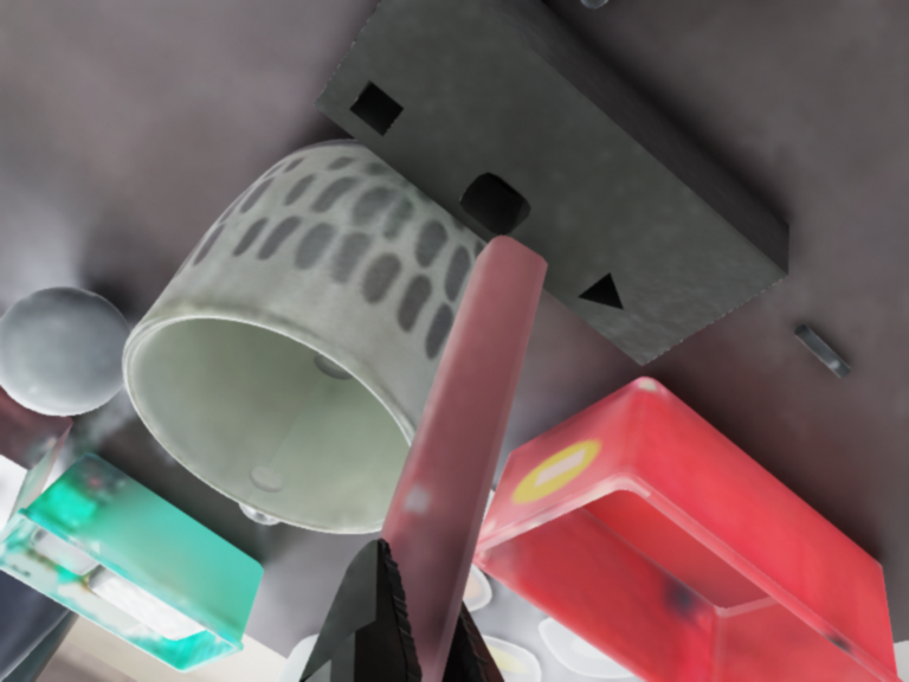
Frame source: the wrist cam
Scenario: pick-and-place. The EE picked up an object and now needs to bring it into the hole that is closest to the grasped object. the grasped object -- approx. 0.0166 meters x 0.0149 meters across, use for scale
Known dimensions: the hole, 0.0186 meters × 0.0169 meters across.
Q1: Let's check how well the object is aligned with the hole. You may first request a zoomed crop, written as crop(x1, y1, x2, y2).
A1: crop(340, 70, 770, 500)
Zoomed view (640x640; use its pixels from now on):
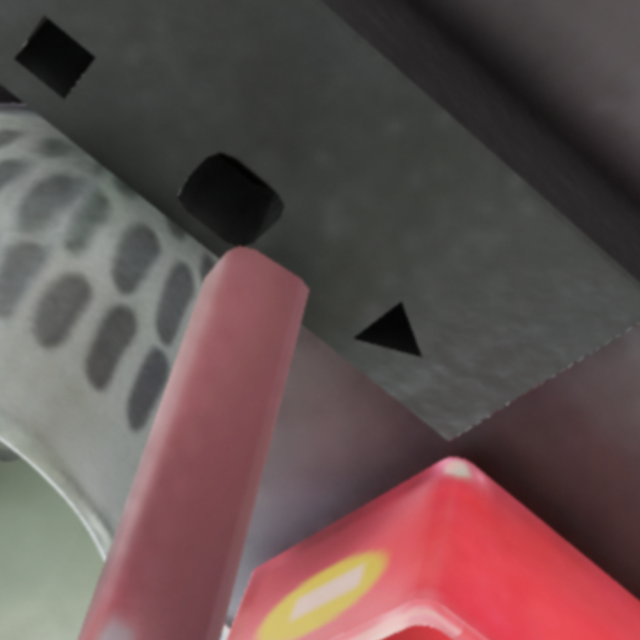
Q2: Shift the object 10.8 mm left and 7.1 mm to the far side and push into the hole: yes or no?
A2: No. Swing the object's tail end 4 degrees left, pivoting on its leading end. Roll it 5 degrees clockwise, as seen from its tail end. Then make that move, and slide it straight in.
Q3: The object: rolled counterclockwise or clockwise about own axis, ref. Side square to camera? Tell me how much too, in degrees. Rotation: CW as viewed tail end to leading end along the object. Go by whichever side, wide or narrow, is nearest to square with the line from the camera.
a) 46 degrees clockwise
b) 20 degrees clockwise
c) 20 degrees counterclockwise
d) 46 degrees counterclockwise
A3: b
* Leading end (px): (255, 289)
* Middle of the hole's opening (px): (230, 201)
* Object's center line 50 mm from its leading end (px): (189, 507)
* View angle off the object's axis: 41 degrees
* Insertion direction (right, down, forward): [0.30, -0.67, 0.69]
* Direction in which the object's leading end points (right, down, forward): [0.24, -0.70, 0.67]
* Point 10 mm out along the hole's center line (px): (216, 230)
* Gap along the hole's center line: 29.7 mm
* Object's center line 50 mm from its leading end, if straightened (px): (170, 495)
